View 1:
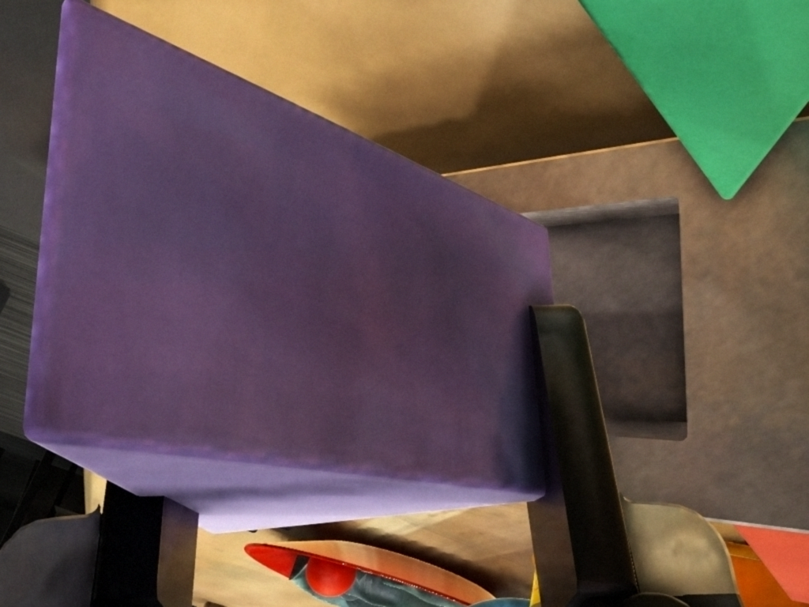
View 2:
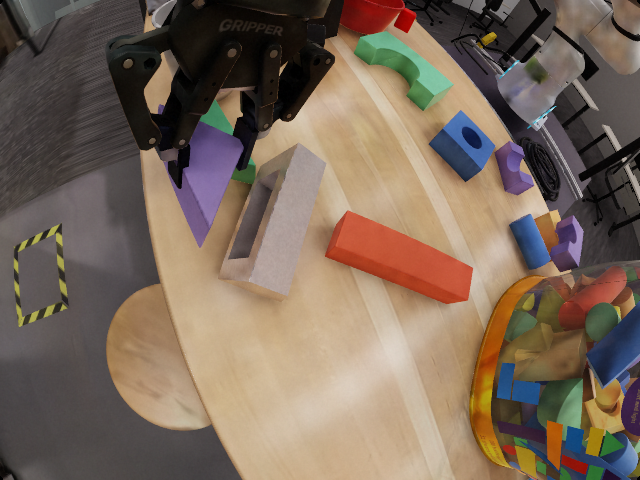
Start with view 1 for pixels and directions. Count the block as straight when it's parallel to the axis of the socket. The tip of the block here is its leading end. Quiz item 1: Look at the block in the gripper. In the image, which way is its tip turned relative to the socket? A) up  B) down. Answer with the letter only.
B
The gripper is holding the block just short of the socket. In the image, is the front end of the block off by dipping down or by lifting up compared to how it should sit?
down
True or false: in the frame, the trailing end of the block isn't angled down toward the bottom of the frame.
True
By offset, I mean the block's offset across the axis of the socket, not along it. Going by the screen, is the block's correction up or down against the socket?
The correction is up on the screen.
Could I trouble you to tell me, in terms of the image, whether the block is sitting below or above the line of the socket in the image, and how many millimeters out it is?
Below, 11 mm
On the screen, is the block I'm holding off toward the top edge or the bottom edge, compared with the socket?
bottom
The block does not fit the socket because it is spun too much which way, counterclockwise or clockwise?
counterclockwise
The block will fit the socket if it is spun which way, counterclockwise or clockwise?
clockwise
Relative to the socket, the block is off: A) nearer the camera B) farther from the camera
B
